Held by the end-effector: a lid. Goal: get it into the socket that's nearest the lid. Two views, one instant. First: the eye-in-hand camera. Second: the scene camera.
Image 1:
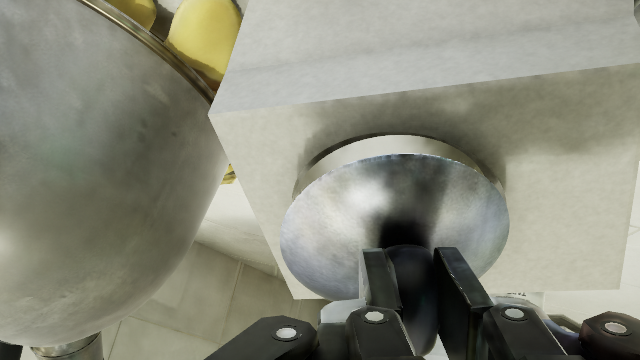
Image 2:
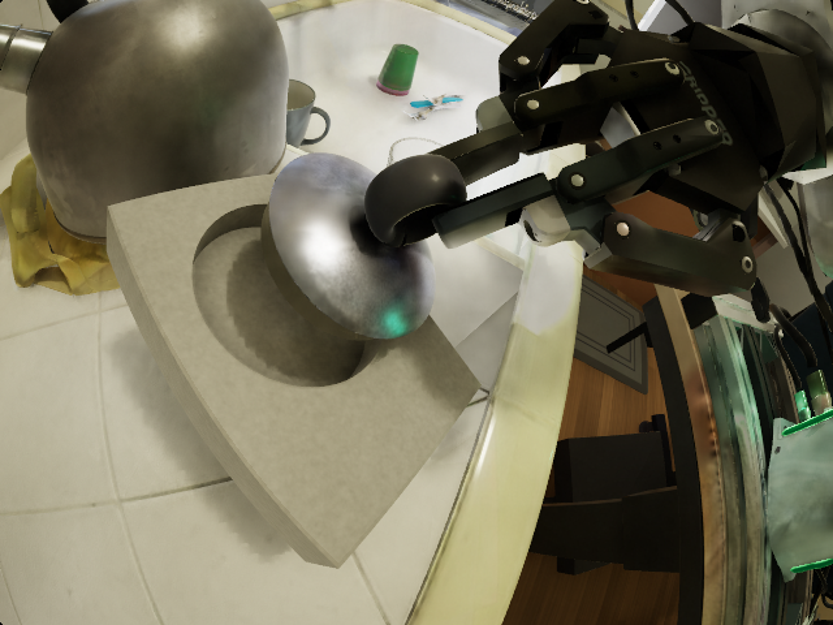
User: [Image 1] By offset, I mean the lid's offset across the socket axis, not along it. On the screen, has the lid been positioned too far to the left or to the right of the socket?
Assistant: It has been positioned too far to the left.
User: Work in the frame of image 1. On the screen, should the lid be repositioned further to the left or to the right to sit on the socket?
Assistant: It should be repositioned further to the right.
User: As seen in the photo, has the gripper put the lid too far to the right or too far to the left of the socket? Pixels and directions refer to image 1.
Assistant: It has put it too far to the left.
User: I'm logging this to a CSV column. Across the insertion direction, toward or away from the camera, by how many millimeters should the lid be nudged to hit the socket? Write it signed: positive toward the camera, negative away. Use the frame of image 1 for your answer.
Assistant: -14.8
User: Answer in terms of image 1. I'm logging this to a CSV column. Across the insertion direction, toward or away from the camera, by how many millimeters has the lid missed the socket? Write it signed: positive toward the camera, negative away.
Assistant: 14.8
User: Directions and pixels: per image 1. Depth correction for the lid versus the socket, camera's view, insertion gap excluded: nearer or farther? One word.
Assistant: farther
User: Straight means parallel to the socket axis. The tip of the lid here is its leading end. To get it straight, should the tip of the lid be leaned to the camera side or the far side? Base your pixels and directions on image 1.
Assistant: Lean it 2° to the camera side.
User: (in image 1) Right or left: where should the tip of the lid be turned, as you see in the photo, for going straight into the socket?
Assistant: right
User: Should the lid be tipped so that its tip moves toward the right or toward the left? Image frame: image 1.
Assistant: Its tip should move toward the right.
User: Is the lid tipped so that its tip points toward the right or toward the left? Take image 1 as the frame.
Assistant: Its tip points toward the left.
